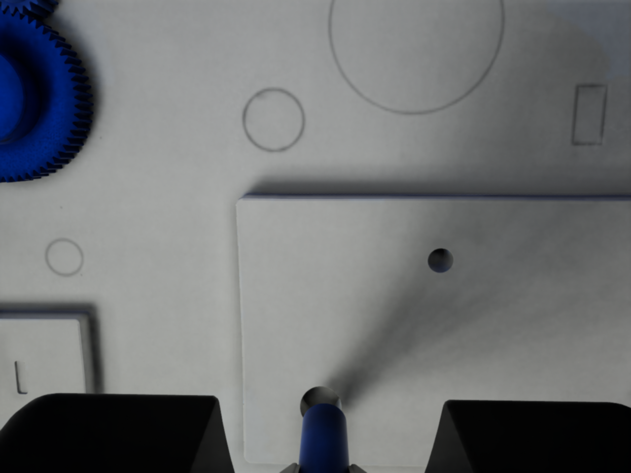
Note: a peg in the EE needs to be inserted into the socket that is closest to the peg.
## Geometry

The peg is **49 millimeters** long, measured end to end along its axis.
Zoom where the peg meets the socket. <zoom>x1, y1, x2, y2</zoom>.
<zoom>260, 323, 410, 473</zoom>
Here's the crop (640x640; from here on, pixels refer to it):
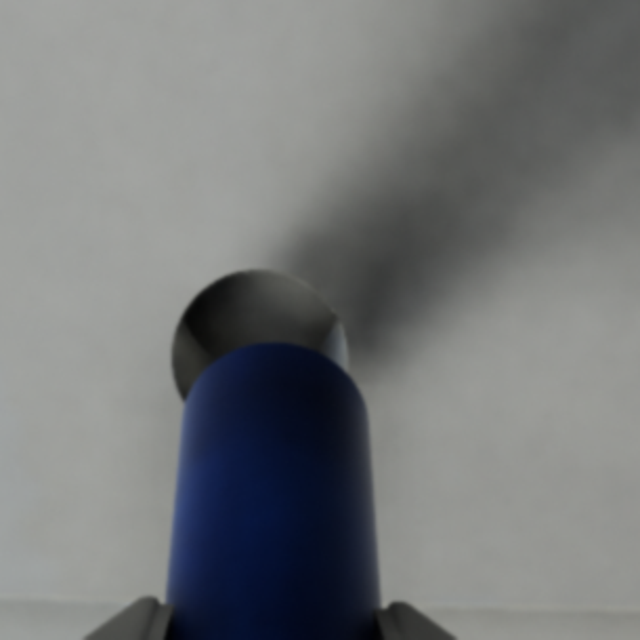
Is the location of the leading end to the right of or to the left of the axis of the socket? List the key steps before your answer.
Leading end at (275, 423), socket at (256, 359)
Gap along the axis ≈ 10.2 mm
Pushed straight in, it lands at (276, 361)
Its miss has a component of 20.1 px to the right
Scale that way ≈ 11.03 px/mm
Offset = 20.1 / 11.03 = 1.8 mm
Final answer: Right
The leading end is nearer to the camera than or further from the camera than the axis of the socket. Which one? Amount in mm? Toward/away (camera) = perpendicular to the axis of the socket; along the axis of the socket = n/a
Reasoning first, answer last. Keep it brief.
Leading end at (275, 423), socket at (256, 359)
Gap along the axis ≈ 10.2 mm
Pushed straight in, it lands at (276, 361)
Its miss has a component of 1.9 px further from the camera
Scale that way ≈ 10.23 px/mm
Offset = 1.9 / 10.23 = 0.2 mm
Final answer: 0.2 mm further
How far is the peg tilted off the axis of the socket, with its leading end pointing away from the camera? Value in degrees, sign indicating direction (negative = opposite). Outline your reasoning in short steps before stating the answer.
Leading end at (275, 423)
20 mm back along its center line: (274, 566)
If it were straight, that would be at (272, 567)
The difference has a component of 1.6 px nearer to the camera
At about 11.95 px/mm, that's 1.6 / 11.95 = 0.1 mm
Its rear end leans asin(0.1 / 20) = 0° that way
Final answer: 0
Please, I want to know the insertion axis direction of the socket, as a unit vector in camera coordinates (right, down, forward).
[0.03, -0.17, 0.99]
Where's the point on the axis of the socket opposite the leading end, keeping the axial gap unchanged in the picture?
(254, 420)
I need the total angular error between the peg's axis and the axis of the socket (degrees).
0
